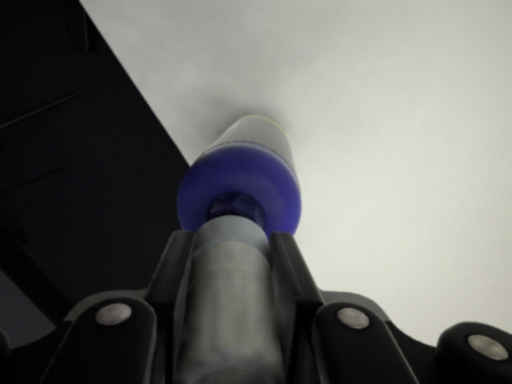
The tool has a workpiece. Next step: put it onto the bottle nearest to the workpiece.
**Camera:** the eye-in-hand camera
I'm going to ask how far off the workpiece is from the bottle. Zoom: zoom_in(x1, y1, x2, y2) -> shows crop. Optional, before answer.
zoom_in(100, 154, 330, 384)
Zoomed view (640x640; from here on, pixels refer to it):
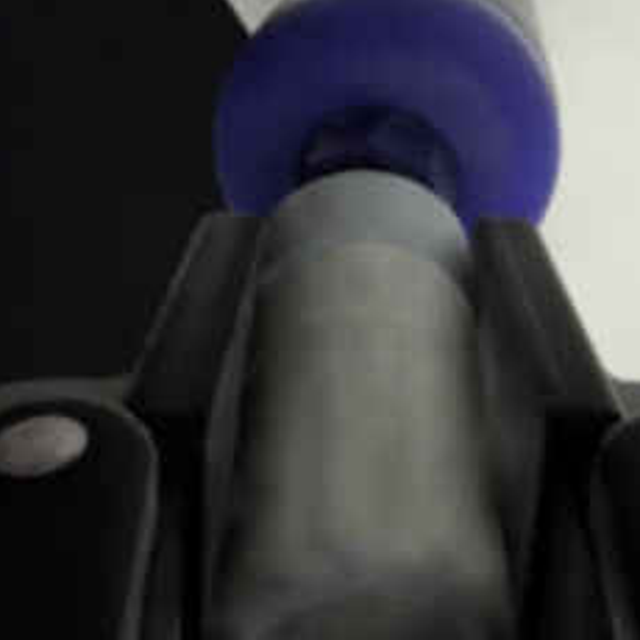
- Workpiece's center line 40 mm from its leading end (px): x=362, y=546
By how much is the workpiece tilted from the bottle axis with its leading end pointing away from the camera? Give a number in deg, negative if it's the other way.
3
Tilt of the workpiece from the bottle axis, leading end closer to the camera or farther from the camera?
Farther
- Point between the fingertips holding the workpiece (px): x=366, y=297
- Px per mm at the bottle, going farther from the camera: 7.7
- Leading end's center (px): x=362, y=271
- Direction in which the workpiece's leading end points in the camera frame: [-0.08, -0.31, 0.95]
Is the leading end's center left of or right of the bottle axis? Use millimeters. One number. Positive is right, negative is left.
1.3
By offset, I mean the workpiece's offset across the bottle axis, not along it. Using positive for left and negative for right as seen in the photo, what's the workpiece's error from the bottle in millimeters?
-1.3 mm
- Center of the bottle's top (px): x=364, y=223
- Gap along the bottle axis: 4.5 mm
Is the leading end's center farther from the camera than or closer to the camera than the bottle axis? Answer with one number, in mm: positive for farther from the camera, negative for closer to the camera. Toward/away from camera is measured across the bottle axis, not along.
3.5
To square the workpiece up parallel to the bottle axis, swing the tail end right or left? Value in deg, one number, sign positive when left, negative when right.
7
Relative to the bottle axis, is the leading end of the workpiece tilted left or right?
Left
